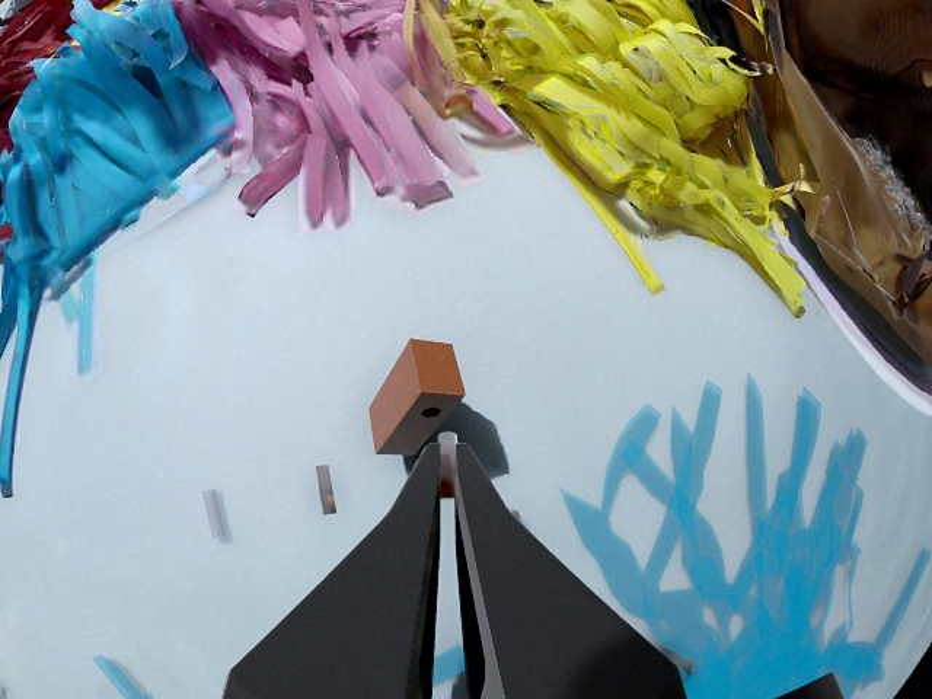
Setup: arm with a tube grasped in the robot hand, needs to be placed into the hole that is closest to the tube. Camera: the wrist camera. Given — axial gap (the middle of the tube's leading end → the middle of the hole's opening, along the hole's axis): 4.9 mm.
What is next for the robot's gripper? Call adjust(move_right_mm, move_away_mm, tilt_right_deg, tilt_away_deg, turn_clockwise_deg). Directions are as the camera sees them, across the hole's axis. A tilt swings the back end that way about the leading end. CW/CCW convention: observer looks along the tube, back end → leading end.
adjust(-2.8, -5.2, 12, 1, 0)
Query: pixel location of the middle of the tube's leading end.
[447, 435]
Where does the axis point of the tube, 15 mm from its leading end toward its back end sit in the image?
[447, 490]
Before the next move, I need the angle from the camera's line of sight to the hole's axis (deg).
62°
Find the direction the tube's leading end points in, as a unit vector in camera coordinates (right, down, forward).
[-0.02, -0.81, 0.59]
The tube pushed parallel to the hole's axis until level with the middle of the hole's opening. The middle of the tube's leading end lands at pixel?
[443, 419]
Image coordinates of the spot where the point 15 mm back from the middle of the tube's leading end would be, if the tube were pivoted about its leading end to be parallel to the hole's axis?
[460, 488]
